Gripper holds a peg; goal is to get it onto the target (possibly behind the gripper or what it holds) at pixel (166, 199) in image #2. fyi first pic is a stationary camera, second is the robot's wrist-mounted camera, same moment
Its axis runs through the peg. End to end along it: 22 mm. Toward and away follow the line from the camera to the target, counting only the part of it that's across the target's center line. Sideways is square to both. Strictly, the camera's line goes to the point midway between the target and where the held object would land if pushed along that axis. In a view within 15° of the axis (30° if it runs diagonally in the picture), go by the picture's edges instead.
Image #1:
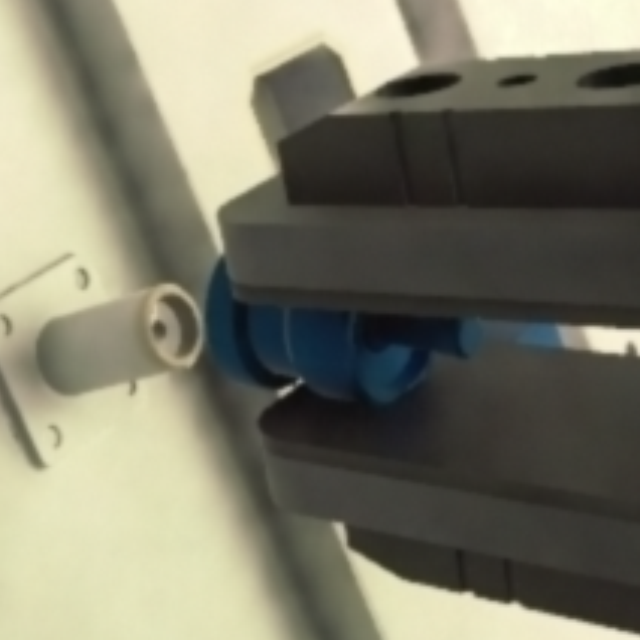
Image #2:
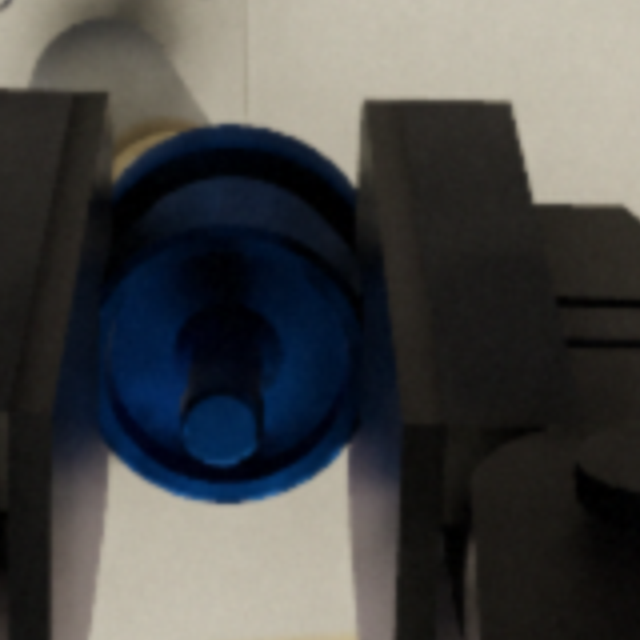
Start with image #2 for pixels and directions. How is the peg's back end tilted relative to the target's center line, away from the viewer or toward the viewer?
toward
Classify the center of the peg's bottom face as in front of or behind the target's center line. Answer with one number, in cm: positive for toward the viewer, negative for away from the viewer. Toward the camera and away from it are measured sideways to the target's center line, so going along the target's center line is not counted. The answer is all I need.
0.18
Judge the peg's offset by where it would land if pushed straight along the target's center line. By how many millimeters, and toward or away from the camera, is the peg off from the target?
1.8 mm toward the camera.
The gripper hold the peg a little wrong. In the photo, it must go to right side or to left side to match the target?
Left side
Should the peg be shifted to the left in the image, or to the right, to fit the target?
It should be shifted to the left.
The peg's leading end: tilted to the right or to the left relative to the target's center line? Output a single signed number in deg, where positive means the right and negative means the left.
11
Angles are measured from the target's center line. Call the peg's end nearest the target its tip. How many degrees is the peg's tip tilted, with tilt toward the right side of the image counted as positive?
11°
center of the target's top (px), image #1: [175, 326]
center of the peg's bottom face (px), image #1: [253, 306]
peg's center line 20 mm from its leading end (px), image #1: [449, 331]
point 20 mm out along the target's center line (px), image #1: [345, 284]
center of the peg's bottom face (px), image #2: [235, 254]
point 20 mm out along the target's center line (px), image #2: [261, 375]
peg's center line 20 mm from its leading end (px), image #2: [226, 410]
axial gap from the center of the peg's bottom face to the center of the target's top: 1.18 cm
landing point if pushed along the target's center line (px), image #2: [180, 157]
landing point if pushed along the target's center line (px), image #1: [157, 329]
